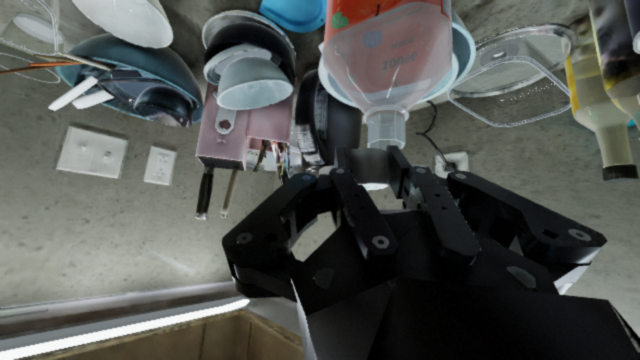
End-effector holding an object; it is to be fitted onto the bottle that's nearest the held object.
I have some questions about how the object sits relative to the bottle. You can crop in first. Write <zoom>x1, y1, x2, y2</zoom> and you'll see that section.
<zoom>300, 110, 420, 230</zoom>
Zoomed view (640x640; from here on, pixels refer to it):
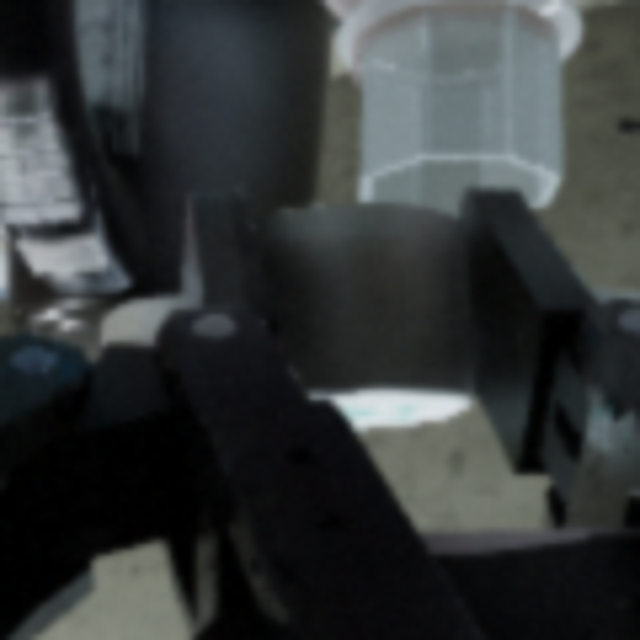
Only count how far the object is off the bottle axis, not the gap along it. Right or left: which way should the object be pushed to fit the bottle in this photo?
It should be pushed to the right.
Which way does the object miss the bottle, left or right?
left
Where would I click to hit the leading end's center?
(343, 239)
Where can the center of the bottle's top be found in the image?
(456, 191)
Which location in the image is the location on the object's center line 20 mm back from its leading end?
(349, 385)
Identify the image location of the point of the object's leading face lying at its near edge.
(338, 200)
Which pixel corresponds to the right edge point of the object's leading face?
(467, 231)
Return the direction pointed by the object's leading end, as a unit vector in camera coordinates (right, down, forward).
[0.00, -0.98, 0.20]
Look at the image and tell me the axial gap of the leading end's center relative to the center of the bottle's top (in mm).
7 mm
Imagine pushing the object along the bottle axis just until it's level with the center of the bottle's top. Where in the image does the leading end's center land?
(344, 190)
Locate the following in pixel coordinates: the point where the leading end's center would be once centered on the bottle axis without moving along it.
(455, 241)
